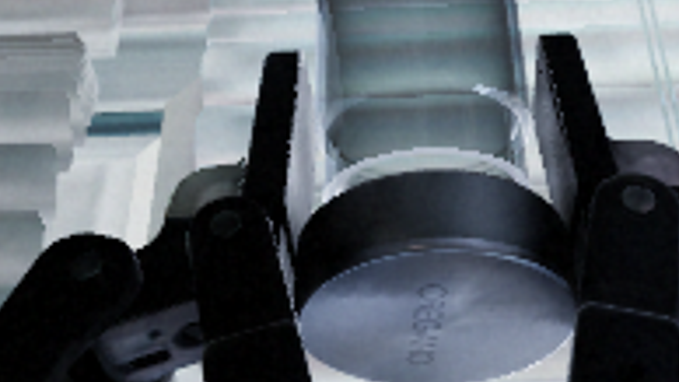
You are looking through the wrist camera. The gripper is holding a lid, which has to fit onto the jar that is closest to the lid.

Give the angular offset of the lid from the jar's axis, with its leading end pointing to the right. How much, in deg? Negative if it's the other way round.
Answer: -0.3
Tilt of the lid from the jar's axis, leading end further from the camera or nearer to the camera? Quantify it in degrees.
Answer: 11.1° further
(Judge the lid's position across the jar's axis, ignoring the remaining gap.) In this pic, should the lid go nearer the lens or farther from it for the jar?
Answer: Farther
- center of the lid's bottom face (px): x=432, y=252
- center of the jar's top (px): x=426, y=198
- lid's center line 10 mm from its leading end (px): x=435, y=306
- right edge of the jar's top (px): x=530, y=193
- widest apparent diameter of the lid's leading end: 273 px
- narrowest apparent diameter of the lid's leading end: 152 px
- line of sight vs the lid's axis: 56.9°
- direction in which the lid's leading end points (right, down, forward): [-0.02, -0.74, 0.67]
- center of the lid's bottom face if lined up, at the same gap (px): x=430, y=280
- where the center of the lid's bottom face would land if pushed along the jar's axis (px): x=427, y=166
